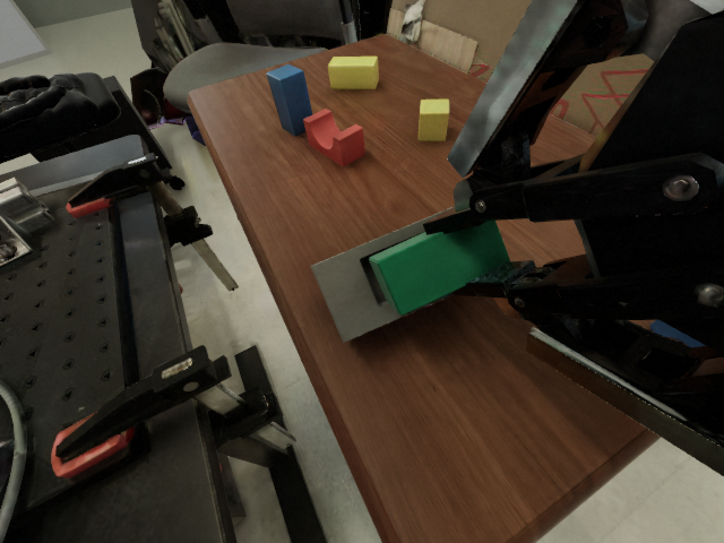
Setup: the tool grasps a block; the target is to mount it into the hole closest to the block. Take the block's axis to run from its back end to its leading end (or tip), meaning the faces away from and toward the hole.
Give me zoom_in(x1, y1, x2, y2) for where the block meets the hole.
zoom_in(320, 150, 560, 390)
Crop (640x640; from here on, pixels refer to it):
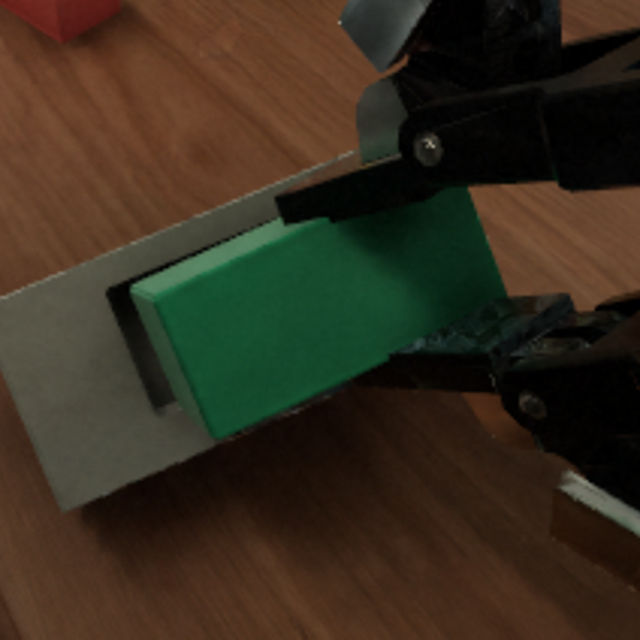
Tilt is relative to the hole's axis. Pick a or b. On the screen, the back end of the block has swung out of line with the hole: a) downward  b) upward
a
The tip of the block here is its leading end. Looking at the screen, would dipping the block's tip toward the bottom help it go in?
Yes
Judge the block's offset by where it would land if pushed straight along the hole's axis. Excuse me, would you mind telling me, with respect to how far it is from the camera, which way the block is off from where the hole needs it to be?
Too far from the camera
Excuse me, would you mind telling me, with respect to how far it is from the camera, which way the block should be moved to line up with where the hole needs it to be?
Nearer the camera
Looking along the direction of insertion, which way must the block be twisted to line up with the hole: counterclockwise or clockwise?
clockwise
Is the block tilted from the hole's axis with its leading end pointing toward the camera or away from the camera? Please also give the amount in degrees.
toward, 1.9°
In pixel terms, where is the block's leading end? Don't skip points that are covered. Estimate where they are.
(283, 289)
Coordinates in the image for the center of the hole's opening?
(262, 299)
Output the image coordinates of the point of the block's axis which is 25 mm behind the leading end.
(327, 298)
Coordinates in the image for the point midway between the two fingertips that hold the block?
(347, 271)
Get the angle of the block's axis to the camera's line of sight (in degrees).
18.6°
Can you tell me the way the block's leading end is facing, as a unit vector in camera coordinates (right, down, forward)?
[-0.12, -0.10, 0.99]
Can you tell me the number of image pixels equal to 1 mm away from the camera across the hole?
4.6
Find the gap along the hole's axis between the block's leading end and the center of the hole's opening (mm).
3.5 mm
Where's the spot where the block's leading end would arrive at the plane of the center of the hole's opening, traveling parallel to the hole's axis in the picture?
(278, 289)
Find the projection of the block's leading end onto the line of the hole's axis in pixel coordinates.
(267, 299)
